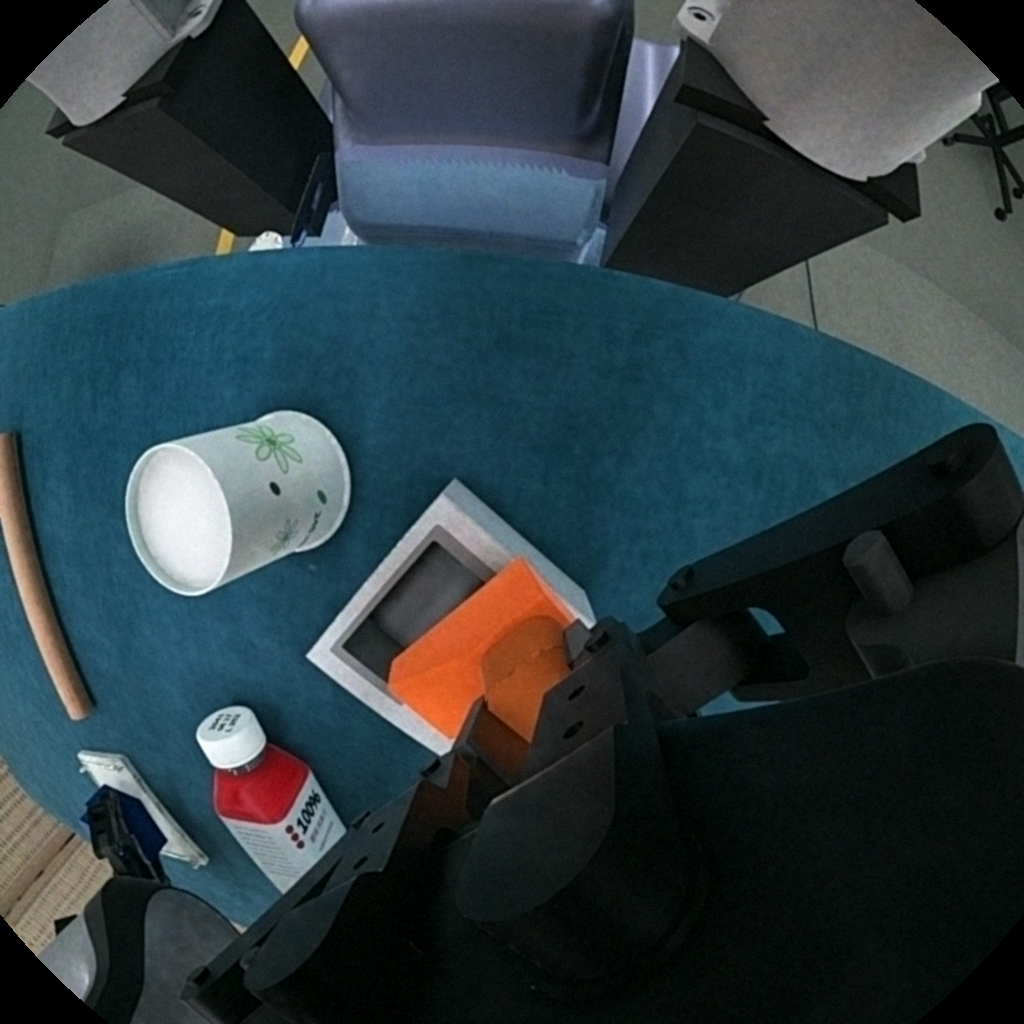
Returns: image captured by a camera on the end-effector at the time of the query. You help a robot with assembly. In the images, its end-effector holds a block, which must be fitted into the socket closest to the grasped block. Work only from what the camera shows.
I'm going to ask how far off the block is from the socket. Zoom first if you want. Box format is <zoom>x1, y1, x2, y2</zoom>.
<zoom>200, 390, 680, 870</zoom>
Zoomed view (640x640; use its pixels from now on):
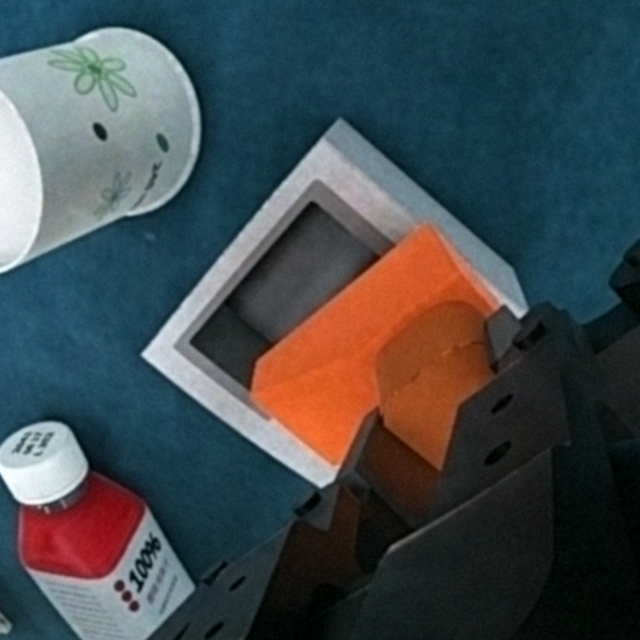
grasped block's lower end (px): (376, 333)
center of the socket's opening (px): (288, 312)
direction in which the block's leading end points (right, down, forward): [-0.15, -0.18, 0.97]
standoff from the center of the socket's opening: 14.8 mm
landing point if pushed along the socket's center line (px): (379, 310)
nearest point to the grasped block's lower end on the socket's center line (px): (278, 335)
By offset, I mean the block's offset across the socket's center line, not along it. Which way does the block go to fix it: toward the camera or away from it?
Away from the camera, 10.0 mm.
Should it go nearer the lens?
No
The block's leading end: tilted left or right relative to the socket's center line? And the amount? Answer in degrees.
left, 8°
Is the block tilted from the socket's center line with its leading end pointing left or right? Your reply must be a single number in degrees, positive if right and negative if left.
-8
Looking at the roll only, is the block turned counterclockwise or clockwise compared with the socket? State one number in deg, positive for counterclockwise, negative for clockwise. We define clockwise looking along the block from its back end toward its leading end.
-8
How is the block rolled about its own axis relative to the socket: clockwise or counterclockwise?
clockwise
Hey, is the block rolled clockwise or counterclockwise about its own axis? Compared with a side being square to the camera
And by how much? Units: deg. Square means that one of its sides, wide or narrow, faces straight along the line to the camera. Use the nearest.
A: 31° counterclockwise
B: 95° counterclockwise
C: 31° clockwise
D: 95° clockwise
A
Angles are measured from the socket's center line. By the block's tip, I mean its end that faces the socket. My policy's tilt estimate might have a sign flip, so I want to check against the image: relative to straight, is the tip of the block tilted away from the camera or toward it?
The tip is tilted away from the camera.
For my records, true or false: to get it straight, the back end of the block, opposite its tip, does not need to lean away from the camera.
False
